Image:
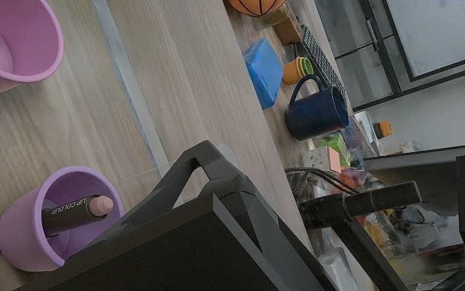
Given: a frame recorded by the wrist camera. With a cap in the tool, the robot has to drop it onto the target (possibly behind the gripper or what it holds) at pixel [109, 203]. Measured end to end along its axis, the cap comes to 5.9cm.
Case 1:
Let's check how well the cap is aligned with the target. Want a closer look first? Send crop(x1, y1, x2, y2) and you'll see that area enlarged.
crop(70, 150, 180, 260)
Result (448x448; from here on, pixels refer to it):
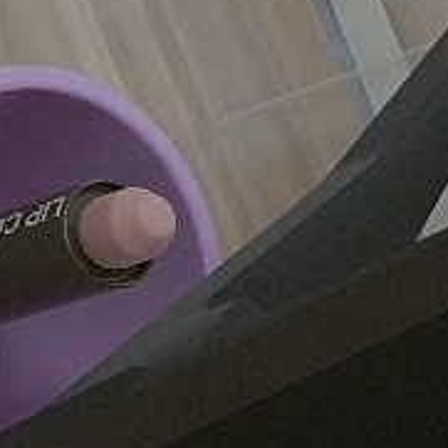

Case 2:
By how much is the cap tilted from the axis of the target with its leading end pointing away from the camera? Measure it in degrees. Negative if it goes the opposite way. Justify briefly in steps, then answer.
Leading end at (255,188)
10 mm back along its center line: (315,169)
If it were straight, that would be at (313,170)
The difference has a component of 2.2 px away from the camera
At about 5.57 px/mm, that's 2.2 / 5.57 = 0.4 mm
Its back end leans asin(0.4 / 10) = 2° that way, so its leading end points toward the camera
So: -2

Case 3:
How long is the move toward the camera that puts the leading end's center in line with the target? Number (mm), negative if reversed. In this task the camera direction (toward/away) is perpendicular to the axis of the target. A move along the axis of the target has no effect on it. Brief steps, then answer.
Leading end at (255,188), target at (160,216)
Gap along the axis ≈ 22.1 mm
Pushed straight on, it lands at (136,226)
Its miss has a component of 26.0 px toward the camera
Scale that way ≈ 5.81 px/mm
Offset = 26.0 / 5.81 = 4.5 mm
So: -4.5
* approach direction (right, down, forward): [-0.83, 0.28, 0.49]
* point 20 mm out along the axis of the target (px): (267,182)
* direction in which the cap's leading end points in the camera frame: [-0.84, 0.30, 0.45]
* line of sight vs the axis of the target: 43°
